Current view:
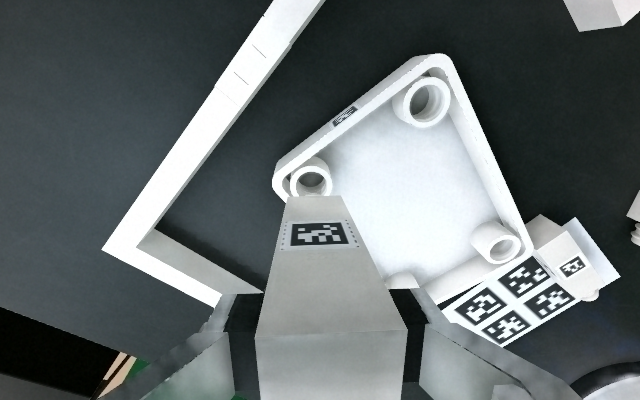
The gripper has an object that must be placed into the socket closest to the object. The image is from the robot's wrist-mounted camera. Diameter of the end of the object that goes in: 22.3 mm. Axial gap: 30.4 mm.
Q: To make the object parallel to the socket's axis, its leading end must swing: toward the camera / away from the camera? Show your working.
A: If it were straight, the object would be seen about 28° from end-on
It's seen about 18° from end-on
Its rear end leans 28 - 18 = 10° toward the camera, so its leading end points away from the camera
=> toward
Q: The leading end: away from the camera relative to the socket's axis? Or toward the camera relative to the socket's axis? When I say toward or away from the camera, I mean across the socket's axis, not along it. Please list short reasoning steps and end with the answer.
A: Leading end at (313, 207), socket at (311, 186)
Gap along the axis ≈ 30.4 mm
Pushed straight in, it lands at (311, 188)
Its miss has a component of 2.1 px away from the camera
Scale that way ≈ 1.19 px/mm
Offset = 2.1 / 1.19 = 1.8 mm
=> away
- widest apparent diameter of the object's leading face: 30 px
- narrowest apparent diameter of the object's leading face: 28 px
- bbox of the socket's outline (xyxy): [295, 171, 327, 200]
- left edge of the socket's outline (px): (295, 187)
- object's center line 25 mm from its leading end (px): (314, 220)
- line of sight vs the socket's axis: 23°
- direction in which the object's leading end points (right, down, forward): [-0.06, -0.28, 0.96]
